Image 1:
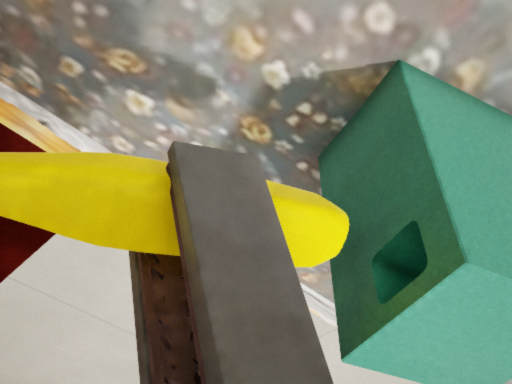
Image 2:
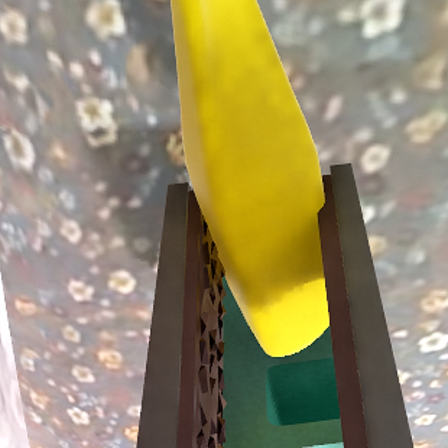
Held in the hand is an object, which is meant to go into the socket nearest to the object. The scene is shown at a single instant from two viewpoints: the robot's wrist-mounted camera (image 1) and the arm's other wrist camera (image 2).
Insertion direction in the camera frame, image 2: [0.14, 0.77, 0.62]
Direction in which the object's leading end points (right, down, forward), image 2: [0.13, 0.62, 0.78]
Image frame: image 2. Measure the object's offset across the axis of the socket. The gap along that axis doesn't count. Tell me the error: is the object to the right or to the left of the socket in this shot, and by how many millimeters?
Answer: To the left, 0.8 millimeters
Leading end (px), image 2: (292, 330)
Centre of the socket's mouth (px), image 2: (307, 390)
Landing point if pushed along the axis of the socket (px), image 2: (301, 377)
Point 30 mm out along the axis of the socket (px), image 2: (292, 310)
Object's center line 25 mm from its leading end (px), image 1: (250, 220)
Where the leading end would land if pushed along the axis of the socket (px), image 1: (392, 253)
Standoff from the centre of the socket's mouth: 18.6 mm
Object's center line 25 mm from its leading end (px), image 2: (279, 276)
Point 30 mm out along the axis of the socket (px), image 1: (299, 228)
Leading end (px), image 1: (334, 233)
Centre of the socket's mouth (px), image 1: (397, 262)
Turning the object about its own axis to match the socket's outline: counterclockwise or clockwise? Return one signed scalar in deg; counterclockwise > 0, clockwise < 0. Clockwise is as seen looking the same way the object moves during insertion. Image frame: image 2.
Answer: -25
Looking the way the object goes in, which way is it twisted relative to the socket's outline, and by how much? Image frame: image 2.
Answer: Counterclockwise, 25°
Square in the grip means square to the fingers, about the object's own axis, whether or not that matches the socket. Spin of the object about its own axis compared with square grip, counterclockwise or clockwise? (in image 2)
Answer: Counterclockwise
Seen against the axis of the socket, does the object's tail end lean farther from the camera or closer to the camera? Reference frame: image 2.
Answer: Closer
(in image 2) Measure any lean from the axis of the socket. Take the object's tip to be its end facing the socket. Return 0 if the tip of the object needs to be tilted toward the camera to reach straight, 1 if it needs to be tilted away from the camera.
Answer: 0
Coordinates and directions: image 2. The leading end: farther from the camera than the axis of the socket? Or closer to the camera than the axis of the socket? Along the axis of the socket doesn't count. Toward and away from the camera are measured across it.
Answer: Farther
